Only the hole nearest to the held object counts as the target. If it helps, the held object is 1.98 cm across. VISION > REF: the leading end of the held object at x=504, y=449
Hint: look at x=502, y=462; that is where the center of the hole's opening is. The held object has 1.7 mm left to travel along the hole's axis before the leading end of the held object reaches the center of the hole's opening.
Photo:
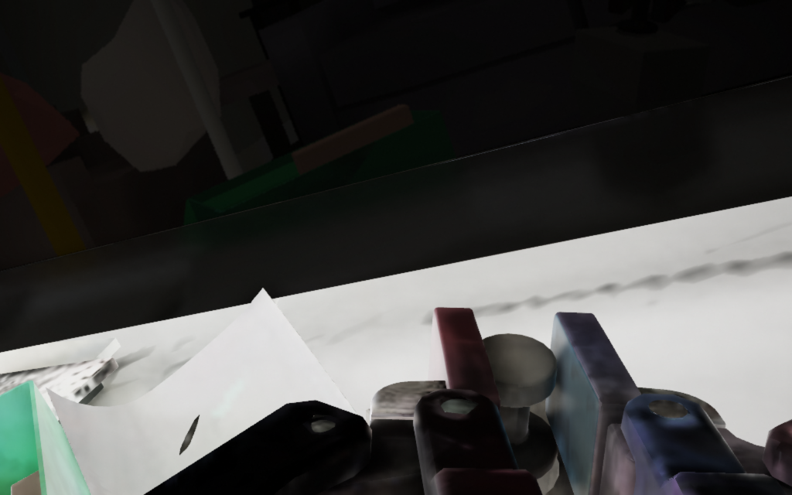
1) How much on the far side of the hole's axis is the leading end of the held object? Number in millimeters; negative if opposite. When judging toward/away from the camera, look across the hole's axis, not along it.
+1.7
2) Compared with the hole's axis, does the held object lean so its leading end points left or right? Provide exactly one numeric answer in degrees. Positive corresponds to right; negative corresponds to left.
0
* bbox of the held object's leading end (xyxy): [452, 415, 556, 488]
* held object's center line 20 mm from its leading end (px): x=512, y=366
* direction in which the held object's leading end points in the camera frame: [-0.01, 0.86, 0.50]
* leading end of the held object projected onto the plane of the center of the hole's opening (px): x=503, y=456
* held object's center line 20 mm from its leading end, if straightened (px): x=512, y=367
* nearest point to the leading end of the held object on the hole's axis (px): x=502, y=455
